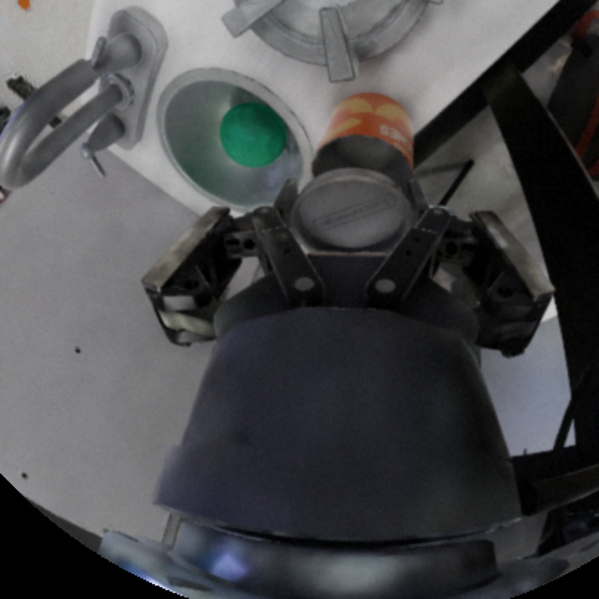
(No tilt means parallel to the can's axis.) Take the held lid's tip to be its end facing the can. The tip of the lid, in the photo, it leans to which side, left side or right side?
left
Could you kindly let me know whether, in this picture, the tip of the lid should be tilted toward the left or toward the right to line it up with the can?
The tip should be tilted toward the right.
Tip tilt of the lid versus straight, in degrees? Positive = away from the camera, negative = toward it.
+5°
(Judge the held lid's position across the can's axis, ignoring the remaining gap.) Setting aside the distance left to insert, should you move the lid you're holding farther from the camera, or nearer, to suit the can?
Farther
